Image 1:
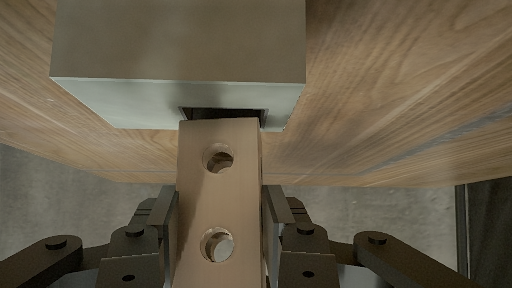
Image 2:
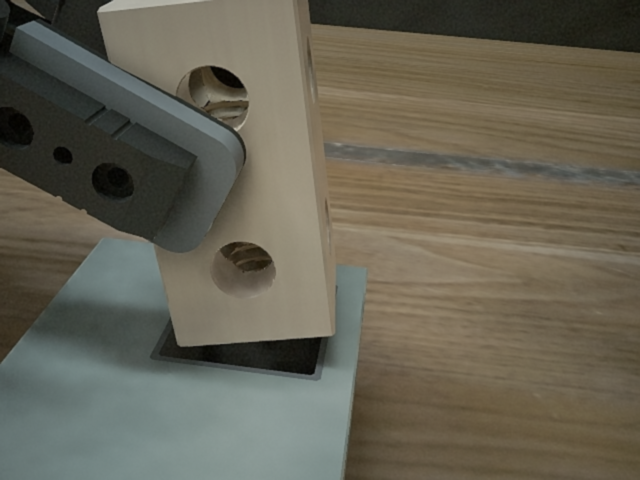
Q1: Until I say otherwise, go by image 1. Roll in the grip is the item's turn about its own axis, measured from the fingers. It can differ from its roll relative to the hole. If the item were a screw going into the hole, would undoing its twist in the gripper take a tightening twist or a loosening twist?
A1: It would take a tightening twist of 8 degrees.
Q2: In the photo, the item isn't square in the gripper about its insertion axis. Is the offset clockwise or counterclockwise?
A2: Counterclockwise
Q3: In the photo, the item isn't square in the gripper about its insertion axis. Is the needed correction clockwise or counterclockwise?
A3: Clockwise
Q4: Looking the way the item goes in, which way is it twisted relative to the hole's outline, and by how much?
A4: Counterclockwise, 6°
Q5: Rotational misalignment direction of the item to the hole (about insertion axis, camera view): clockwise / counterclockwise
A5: counterclockwise
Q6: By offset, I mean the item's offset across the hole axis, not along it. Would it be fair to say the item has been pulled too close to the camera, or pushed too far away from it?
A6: pushed
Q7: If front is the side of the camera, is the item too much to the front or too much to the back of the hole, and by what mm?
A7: Too much to the back, 2.5 mm.
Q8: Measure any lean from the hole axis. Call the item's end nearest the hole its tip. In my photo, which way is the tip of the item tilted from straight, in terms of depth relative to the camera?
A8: Away from the camera
